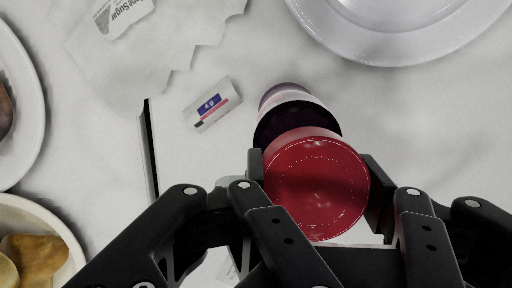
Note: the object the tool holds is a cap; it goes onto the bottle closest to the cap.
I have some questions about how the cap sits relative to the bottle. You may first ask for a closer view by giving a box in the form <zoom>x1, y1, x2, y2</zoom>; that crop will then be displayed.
<zoom>210, 50, 410, 250</zoom>
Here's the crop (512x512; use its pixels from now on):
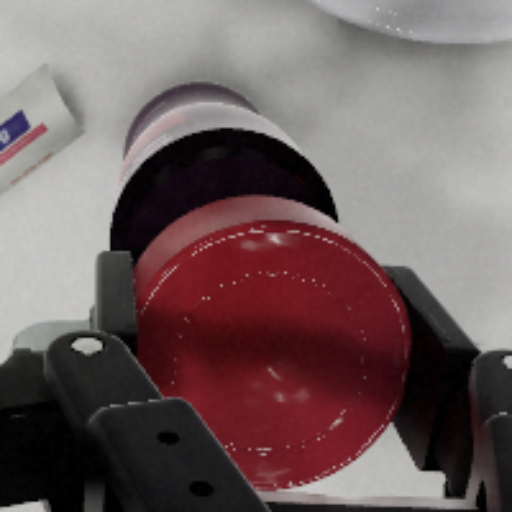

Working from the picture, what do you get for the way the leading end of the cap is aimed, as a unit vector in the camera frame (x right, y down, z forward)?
[0.00, -0.25, 0.97]

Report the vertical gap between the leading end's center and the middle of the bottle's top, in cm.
1.4 cm

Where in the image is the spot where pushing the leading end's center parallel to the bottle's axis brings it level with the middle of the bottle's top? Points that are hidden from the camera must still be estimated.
[242, 296]

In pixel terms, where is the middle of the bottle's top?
[229, 258]

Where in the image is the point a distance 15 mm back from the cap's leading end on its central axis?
[263, 352]

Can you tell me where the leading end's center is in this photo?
[250, 322]

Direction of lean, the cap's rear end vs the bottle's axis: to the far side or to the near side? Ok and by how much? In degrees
near side, 2 degrees

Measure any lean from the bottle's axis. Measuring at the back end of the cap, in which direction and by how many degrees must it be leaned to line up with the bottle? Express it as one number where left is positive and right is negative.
+2°

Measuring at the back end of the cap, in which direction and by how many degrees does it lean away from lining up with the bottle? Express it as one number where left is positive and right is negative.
-2°

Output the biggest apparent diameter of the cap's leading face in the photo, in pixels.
262 px

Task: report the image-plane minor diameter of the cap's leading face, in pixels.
242 px

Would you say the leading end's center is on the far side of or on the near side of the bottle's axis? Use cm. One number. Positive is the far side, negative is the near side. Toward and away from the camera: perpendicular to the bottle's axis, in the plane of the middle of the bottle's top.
0.9

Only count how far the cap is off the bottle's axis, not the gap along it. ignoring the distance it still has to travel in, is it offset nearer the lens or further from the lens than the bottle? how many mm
further from the lens, 9 mm

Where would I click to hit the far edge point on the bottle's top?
[257, 350]

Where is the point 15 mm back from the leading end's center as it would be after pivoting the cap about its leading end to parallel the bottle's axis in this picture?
[260, 355]
